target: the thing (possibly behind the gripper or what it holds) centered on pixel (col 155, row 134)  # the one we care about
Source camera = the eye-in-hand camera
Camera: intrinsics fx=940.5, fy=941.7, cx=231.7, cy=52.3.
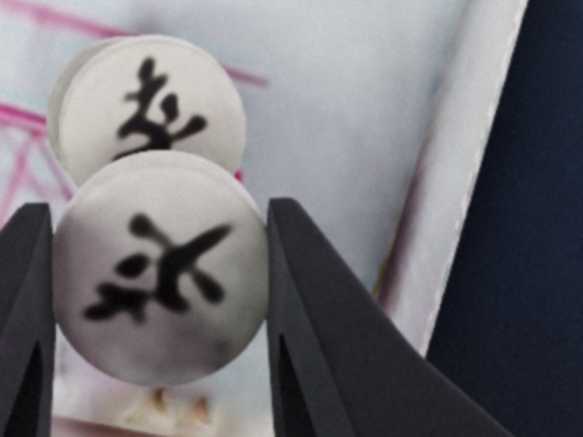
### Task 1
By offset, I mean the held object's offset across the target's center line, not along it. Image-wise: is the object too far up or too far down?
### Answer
Too far down
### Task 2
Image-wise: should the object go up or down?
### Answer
Up
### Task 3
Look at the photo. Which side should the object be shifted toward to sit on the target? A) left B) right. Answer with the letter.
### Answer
B
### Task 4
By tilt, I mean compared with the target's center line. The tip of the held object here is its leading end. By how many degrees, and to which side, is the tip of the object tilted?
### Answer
7° to the right
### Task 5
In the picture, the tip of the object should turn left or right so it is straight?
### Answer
left
